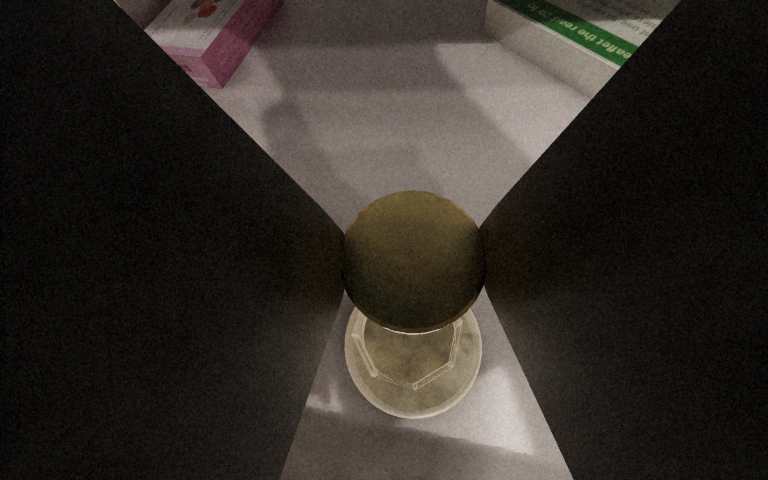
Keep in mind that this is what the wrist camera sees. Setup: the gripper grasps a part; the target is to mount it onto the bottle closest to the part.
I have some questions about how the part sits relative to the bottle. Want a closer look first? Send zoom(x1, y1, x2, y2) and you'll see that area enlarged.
zoom(240, 120, 580, 460)
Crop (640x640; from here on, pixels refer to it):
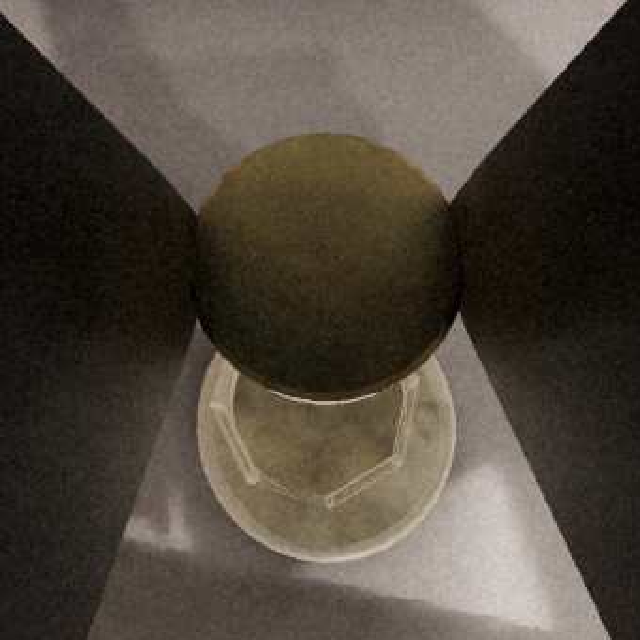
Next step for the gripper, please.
Tilt the part's back end 3° left and 7° up in the image, pivoting on its lower end. Move the part 2 mm left and 16 mm down in the image. Then push it straight on.
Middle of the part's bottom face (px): [323, 273]
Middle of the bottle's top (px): [313, 391]
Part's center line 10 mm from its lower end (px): [323, 255]
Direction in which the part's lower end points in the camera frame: [0.08, 0.32, 0.94]
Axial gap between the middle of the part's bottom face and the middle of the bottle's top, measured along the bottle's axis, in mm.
Unclear from nearly end-on: roughly 0 to 10 mm. A look from the side would settle it.
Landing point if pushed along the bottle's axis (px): [326, 292]
